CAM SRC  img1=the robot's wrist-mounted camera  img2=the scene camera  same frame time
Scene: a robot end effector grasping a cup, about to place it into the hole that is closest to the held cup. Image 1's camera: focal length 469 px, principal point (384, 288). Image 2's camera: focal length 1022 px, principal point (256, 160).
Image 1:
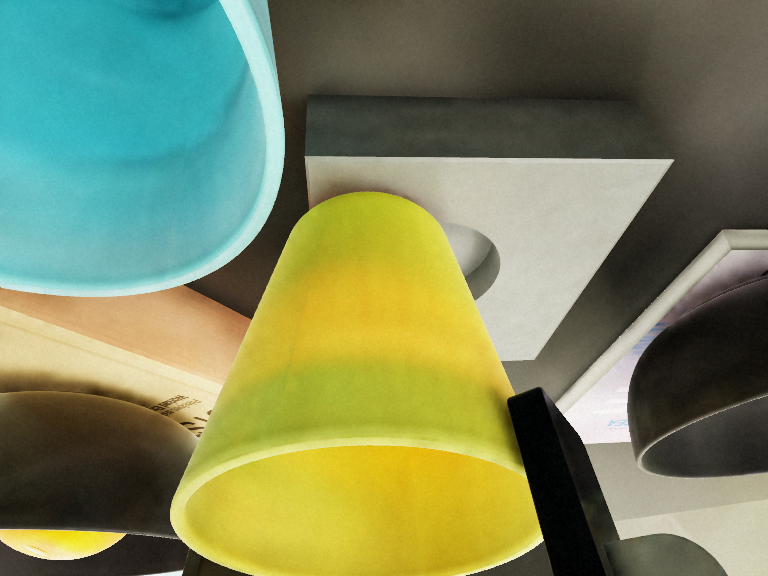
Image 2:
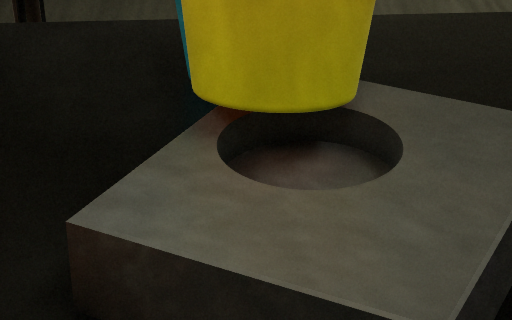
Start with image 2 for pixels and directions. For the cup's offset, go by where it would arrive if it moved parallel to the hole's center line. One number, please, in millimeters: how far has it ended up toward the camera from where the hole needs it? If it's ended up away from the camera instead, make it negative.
-25.0 mm
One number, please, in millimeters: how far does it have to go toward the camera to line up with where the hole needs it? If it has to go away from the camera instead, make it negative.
+25.0 mm
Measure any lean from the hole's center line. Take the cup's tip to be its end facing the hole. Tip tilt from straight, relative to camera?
11° toward the camera.
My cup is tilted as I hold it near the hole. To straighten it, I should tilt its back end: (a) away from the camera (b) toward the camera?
b
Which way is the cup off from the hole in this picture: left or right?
left
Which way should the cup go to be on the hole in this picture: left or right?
right
